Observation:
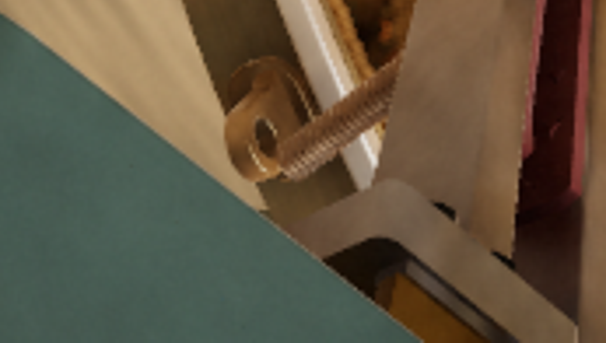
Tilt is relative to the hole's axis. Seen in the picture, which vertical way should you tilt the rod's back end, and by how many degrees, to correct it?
Down, 14.7°
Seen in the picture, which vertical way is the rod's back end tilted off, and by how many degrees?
Up, 14.7°
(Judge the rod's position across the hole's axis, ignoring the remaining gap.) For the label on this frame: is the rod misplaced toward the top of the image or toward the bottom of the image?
Bottom
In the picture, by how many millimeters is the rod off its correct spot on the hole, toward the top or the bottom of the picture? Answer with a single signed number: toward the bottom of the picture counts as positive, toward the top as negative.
+5.1 mm
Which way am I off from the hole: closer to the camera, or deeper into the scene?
Closer to the camera.
